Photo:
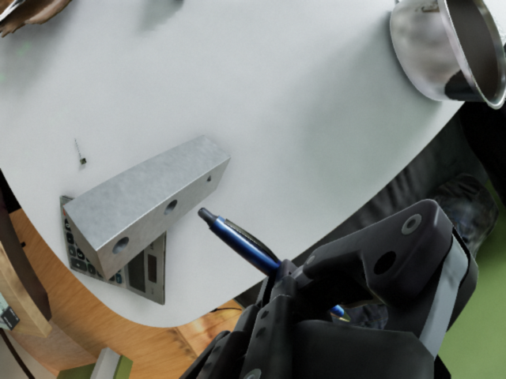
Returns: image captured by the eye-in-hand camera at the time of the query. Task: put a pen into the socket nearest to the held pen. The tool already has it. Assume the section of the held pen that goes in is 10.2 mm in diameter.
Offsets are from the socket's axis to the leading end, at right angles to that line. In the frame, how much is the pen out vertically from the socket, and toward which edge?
10.0 mm, toward the top edge

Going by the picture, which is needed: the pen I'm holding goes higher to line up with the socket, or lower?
lower

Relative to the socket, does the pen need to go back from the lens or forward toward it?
Back from the lens, 4.5 mm.

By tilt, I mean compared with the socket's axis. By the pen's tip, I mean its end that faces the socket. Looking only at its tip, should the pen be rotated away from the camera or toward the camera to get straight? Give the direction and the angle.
Away from the camera, 13°
